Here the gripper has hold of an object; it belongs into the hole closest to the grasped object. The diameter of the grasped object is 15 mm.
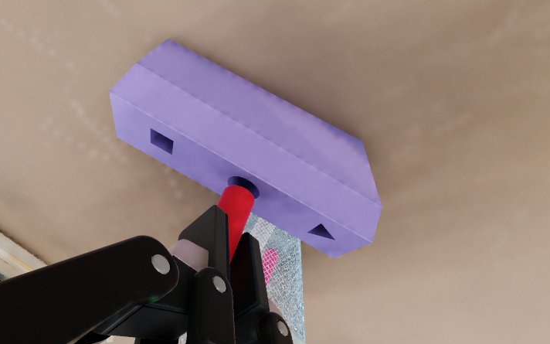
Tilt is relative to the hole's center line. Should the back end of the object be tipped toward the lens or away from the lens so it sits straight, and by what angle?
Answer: Away from the lens, 7°

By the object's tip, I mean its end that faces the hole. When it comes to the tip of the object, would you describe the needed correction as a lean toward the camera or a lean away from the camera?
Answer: Toward

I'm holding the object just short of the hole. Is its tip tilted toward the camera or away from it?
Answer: Away from the camera.

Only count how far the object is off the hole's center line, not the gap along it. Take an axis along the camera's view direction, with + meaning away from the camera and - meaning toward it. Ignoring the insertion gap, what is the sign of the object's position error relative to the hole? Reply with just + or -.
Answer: -

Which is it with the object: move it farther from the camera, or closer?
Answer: Move it farther from the camera, 2.4 mm.

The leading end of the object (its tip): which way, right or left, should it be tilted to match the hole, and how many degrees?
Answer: Right, 3°

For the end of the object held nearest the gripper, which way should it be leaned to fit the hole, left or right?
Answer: left
